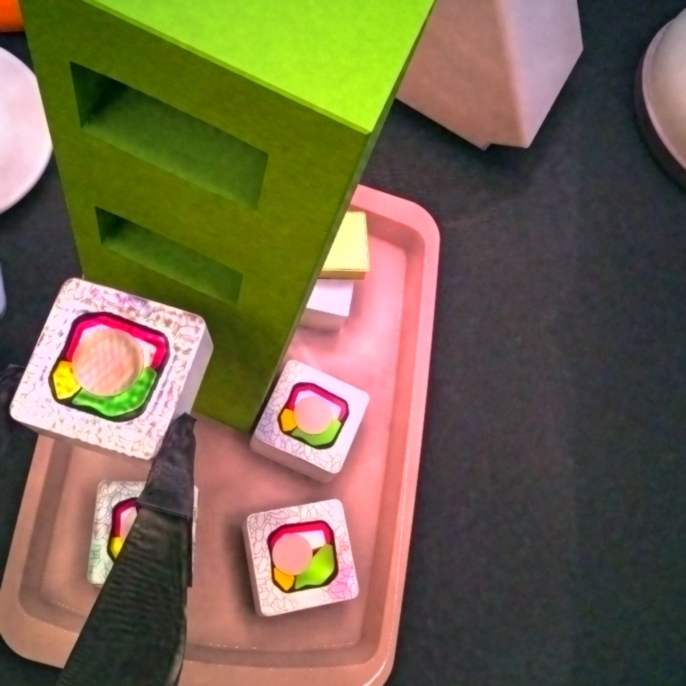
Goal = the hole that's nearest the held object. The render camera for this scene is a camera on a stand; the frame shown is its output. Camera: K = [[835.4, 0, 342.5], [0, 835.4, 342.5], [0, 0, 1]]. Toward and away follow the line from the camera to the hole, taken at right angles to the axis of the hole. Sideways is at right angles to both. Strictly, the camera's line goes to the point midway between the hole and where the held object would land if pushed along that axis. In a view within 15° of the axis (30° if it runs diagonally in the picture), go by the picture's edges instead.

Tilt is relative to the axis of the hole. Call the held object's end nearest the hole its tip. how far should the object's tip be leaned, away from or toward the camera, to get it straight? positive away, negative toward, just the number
+4°
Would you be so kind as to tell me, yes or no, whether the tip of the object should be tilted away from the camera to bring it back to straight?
Yes
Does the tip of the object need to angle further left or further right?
Further right
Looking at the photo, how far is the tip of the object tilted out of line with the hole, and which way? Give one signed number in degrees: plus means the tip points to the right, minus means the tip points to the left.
-7°
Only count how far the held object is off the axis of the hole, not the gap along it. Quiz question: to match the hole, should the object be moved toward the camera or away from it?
Toward it
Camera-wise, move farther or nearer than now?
Nearer
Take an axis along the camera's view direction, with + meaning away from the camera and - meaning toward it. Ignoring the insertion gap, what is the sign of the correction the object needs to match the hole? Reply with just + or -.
-
